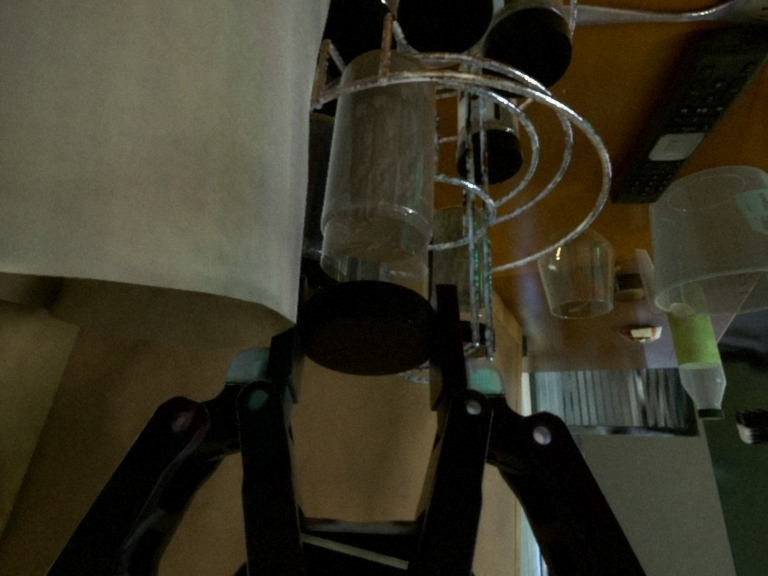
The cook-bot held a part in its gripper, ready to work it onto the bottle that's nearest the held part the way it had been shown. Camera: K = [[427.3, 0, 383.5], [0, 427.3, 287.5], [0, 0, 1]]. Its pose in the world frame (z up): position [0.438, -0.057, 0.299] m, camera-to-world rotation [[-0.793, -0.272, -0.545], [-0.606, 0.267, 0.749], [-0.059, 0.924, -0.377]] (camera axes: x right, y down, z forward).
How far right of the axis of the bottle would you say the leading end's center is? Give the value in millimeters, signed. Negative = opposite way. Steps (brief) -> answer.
Leading end at (369, 317), bottle at (376, 241)
Gap along the axis ≈ 31.7 mm
Pushed straight on, it lands at (375, 237)
Its miss has a component of 1.1 px left
Scale that way ≈ 2.65 px/mm
Offset = 1.1 / 2.65 = 0.4 mm
Final answer: -0.4
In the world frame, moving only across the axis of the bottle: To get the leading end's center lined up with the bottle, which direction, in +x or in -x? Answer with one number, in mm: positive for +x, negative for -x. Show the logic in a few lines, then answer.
Move right ≈ 0.4 mm, along [-0.83, -0.56, 0.00]
Move away from the camera ≈ 3.1 mm, along [-0.56, 0.83, 0.00]
x: 0.4 × -0.83 + 3.1 × -0.56 = -2.1 mm
Final answer: -2.1
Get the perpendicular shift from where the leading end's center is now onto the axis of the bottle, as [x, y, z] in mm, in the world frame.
[-2.1, 2.4, 0.0]
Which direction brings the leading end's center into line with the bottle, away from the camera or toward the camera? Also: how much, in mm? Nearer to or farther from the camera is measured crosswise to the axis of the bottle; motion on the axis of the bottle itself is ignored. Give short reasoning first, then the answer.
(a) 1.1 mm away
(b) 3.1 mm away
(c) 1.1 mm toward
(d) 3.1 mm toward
Leading end at (369, 317), bottle at (376, 241)
Gap along the axis ≈ 31.7 mm
Pushed straight on, it lands at (375, 237)
Its miss has a component of 4.0 px toward the camera
Scale that way ≈ 1.27 px/mm
Offset = 4.0 / 1.27 = 3.1 mm
Final answer: b
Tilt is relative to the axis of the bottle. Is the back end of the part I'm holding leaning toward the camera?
Yes.
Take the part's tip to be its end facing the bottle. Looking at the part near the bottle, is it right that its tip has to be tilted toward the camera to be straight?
Yes
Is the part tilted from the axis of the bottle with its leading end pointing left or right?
Left
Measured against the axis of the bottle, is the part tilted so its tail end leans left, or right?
Right
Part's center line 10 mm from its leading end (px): (368, 343)
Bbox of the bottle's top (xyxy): [327, 215, 424, 262]
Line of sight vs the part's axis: 59°
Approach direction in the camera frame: [0.06, -0.92, 0.38]
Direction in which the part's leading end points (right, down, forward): [0.02, -0.82, 0.57]
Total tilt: 13°
